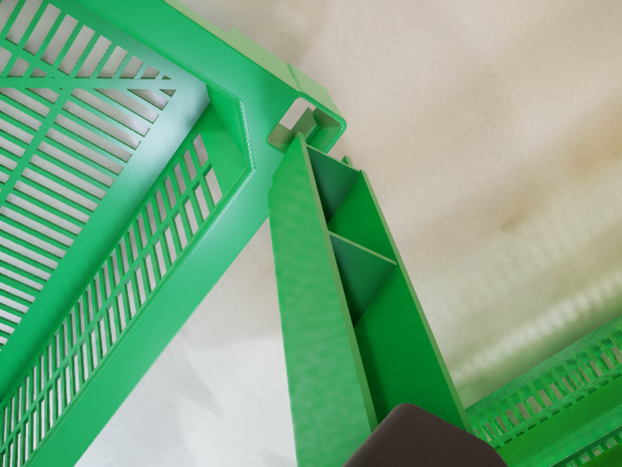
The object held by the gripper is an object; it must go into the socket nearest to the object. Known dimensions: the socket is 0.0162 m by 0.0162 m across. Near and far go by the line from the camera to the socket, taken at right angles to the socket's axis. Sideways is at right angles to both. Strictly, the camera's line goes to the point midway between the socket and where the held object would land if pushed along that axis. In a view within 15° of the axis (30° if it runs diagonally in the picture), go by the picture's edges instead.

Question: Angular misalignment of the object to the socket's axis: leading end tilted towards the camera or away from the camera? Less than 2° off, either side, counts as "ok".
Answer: Away
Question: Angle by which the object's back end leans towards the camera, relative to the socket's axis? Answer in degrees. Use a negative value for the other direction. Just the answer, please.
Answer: 4
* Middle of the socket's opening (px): (304, 133)
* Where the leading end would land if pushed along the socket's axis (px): (299, 143)
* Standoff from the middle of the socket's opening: 16.8 mm
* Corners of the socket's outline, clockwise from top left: (298, 95), (344, 125), (310, 169), (264, 141)
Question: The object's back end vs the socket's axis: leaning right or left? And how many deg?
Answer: Left, 3°
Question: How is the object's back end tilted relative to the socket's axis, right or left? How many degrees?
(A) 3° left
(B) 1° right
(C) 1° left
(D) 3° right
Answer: A
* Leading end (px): (309, 168)
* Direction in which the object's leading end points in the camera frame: [-0.10, -0.47, 0.87]
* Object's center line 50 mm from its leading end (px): (333, 265)
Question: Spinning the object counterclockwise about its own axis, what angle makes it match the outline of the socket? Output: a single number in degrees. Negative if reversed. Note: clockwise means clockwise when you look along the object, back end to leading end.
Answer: -7
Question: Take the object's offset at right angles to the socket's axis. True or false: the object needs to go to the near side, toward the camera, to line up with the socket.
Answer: True
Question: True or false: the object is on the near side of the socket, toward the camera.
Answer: False
